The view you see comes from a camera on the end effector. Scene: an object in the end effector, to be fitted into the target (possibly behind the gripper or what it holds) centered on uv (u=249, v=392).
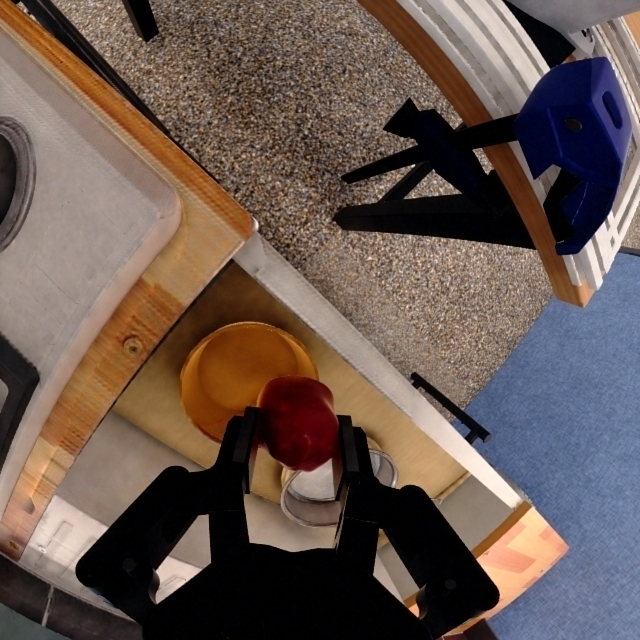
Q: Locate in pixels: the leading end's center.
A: (294, 406)

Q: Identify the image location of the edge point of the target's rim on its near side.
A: (233, 329)

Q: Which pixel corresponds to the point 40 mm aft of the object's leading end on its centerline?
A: (304, 457)

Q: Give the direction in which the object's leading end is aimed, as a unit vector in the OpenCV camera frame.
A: [-0.17, -0.33, 0.93]

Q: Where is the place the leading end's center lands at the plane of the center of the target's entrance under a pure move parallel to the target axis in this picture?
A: (288, 391)

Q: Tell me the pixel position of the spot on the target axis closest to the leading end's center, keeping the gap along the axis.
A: (252, 409)

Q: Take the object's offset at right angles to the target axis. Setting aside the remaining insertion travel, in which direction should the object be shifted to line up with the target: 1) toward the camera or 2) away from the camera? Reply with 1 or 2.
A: 1

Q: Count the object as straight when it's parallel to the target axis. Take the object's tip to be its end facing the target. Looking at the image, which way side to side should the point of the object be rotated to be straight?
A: Left

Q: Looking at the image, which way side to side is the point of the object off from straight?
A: Right

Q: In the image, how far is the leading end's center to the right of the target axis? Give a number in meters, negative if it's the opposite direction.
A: 0.0221

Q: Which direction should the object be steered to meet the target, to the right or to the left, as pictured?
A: It should be steered to the left.

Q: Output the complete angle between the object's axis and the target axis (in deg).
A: 6°
